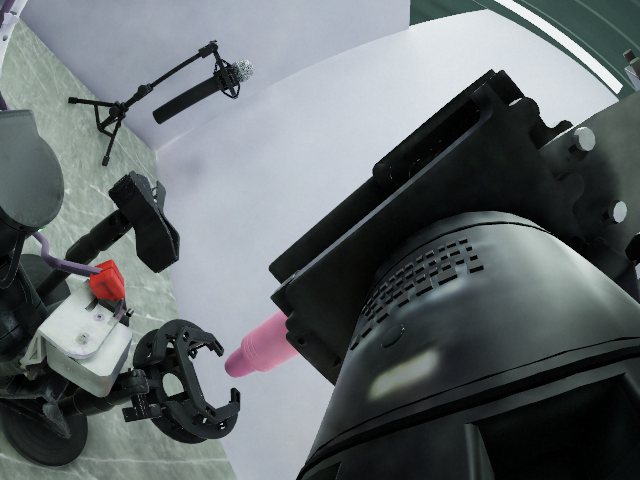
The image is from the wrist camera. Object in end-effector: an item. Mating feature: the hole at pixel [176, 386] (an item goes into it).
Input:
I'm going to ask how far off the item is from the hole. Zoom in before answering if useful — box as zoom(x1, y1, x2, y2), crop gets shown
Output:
zoom(110, 240, 330, 460)
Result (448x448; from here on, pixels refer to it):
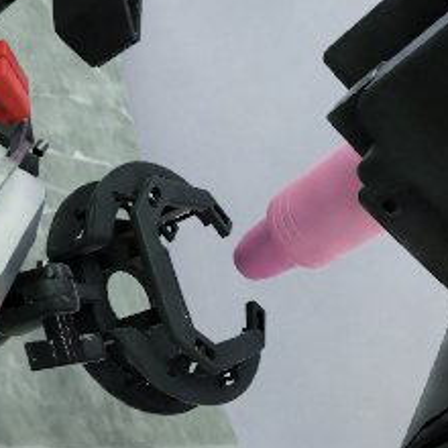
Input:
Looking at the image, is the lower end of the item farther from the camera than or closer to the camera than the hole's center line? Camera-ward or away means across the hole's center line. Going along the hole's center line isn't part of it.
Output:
Farther
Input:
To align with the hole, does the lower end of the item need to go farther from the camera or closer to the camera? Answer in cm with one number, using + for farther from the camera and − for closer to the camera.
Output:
-0.86
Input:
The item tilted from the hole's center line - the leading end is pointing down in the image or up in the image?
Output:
Down
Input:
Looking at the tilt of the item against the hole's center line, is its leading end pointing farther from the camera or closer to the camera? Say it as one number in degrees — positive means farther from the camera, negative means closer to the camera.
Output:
21
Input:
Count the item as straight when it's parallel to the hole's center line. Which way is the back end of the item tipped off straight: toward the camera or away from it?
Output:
The back end is tipped toward the camera.
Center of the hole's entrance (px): (134,298)
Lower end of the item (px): (248,262)
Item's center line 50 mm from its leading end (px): (325,214)
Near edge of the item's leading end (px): (234,268)
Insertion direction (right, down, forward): [-0.89, 0.46, 0.04]
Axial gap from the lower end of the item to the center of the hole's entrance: 5.74 cm
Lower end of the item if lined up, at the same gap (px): (236,261)
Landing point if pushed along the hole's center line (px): (148,298)
